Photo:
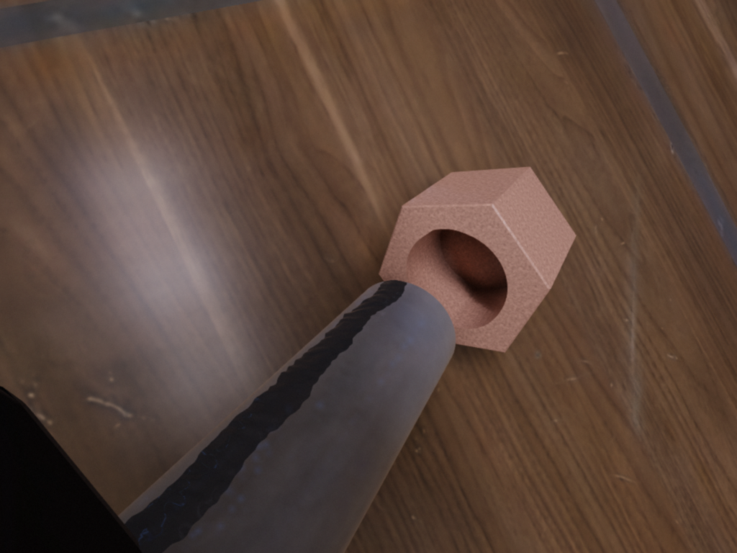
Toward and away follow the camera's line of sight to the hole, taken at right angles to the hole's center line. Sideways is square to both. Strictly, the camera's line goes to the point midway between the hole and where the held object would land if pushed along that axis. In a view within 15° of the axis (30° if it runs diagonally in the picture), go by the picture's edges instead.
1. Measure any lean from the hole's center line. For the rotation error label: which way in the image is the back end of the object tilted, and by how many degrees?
Right, 2°
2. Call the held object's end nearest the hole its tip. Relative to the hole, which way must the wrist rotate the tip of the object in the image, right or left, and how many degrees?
Right, 2 degrees
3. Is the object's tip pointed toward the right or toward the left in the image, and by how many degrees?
Toward the left, 2°
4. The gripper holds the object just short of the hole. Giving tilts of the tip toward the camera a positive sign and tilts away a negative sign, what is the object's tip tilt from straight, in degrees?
-6°
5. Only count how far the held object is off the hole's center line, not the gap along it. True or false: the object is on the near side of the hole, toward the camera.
False
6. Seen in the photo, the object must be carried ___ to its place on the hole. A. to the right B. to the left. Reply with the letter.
A
